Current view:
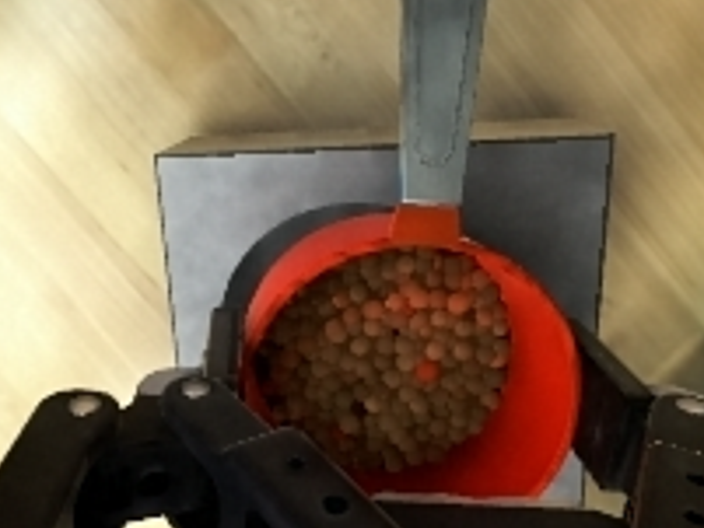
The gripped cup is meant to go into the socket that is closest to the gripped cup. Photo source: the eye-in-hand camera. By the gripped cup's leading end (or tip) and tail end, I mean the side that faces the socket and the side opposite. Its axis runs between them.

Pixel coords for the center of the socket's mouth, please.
[356, 339]
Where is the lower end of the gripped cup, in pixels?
[379, 348]
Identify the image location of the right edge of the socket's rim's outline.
[504, 346]
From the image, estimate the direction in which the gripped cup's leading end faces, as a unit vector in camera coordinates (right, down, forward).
[0.01, -0.20, 0.98]
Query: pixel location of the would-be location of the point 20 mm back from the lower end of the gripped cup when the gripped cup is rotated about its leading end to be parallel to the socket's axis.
[379, 384]
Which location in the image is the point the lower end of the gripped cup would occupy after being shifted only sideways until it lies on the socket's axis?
[355, 356]
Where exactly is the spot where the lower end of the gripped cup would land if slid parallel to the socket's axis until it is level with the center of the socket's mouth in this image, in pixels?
[379, 331]
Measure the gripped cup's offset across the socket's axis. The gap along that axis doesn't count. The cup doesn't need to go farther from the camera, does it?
Yes, it does.
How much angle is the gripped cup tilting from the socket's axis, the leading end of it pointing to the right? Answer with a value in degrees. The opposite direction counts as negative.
-10
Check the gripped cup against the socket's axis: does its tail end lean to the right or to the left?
right
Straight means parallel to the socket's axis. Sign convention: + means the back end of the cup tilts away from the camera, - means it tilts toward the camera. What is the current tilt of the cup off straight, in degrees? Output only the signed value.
-5
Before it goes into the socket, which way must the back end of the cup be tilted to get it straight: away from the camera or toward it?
The back end must be tilted 5° away from the camera.
